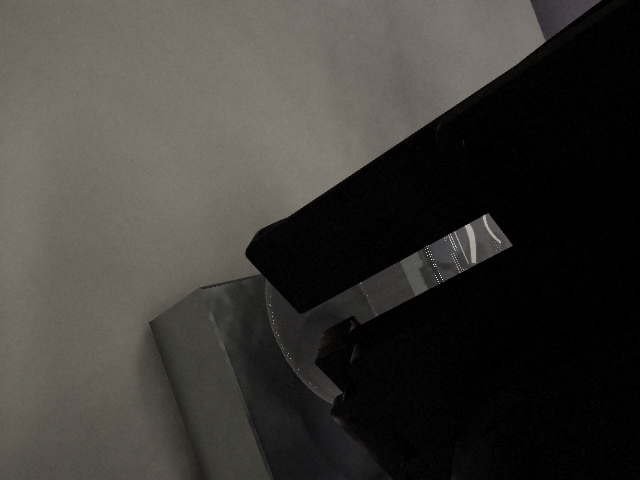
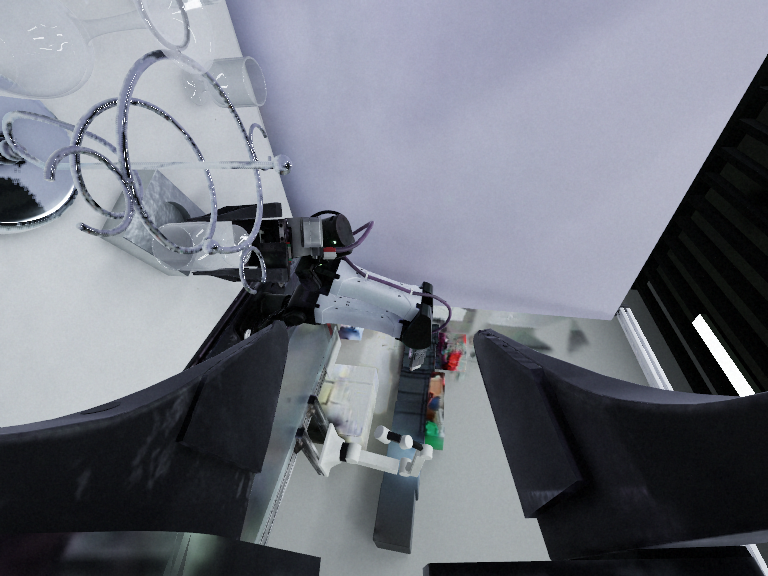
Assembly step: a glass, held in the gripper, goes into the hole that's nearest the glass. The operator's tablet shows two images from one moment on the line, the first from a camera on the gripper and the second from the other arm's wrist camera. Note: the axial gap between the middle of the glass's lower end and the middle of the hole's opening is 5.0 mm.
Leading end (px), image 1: [330, 321]
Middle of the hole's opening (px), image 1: [364, 388]
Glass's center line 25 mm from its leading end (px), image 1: [380, 295]
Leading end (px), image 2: [174, 247]
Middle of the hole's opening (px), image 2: [174, 227]
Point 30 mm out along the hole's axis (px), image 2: [192, 227]
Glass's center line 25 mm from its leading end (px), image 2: [187, 246]
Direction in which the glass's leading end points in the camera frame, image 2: [-0.95, -0.02, 0.30]
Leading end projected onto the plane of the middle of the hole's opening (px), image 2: [171, 247]
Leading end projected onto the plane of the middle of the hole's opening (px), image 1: [322, 325]
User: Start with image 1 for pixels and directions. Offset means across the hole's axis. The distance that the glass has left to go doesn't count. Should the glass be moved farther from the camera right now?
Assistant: Yes
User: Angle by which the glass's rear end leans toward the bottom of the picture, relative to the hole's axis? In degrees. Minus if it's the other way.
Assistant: -1.4
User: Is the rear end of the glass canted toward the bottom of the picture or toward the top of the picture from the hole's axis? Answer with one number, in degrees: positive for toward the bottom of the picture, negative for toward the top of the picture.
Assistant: -1.4
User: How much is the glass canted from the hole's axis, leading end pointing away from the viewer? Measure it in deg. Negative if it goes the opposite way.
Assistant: -7.4
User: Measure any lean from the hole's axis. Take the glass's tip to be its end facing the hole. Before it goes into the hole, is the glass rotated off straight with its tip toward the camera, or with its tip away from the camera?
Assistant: It's rotated with its tip toward the camera.
